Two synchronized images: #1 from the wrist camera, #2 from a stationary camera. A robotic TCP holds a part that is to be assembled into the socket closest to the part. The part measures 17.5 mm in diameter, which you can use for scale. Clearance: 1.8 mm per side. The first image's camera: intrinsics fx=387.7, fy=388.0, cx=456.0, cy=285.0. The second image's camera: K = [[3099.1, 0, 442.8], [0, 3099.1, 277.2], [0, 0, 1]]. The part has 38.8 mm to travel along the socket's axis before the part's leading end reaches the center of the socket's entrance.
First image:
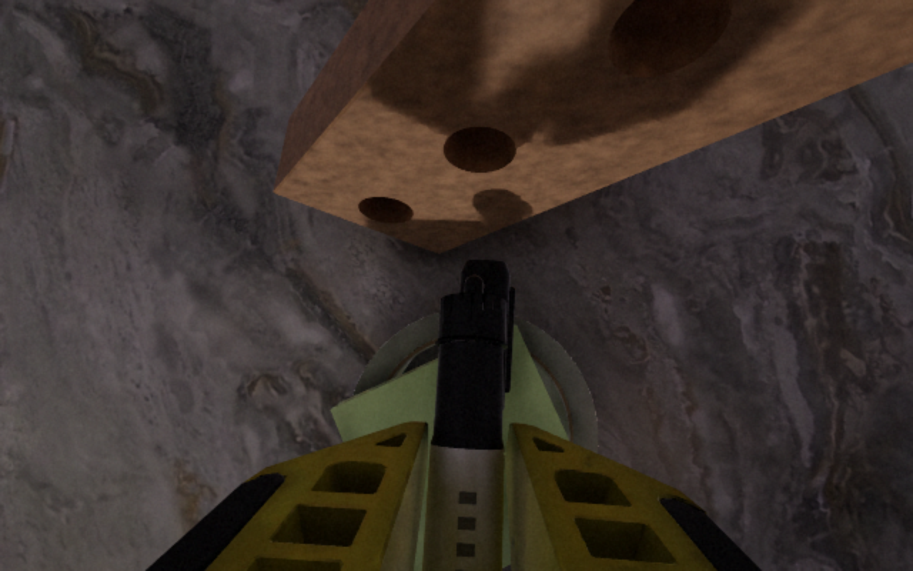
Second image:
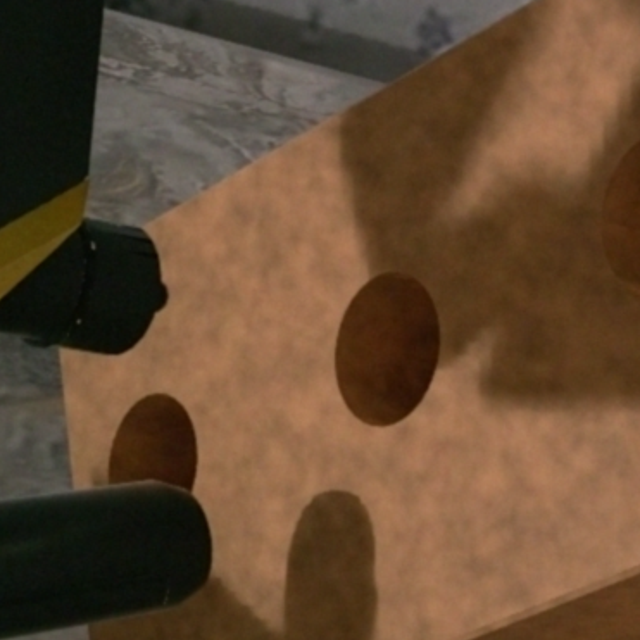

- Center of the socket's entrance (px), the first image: (479, 151)
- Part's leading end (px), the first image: (474, 275)
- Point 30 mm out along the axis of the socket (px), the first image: (475, 246)
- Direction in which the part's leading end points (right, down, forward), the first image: [0.05, -0.95, 0.31]
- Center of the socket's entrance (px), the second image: (386, 349)
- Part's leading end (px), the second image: (164, 298)
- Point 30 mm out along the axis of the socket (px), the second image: (213, 320)
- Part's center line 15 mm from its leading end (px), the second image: (69, 280)
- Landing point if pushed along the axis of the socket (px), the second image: (391, 336)
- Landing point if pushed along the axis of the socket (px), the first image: (479, 147)
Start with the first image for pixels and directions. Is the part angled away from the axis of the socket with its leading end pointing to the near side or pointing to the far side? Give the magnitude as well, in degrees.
Far side, 1°
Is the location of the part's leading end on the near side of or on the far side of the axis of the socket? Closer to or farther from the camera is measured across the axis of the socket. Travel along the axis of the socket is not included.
Near side
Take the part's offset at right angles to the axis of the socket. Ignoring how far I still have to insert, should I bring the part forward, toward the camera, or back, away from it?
I should bring it back.
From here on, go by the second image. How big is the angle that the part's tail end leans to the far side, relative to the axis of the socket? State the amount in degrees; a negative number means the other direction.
0
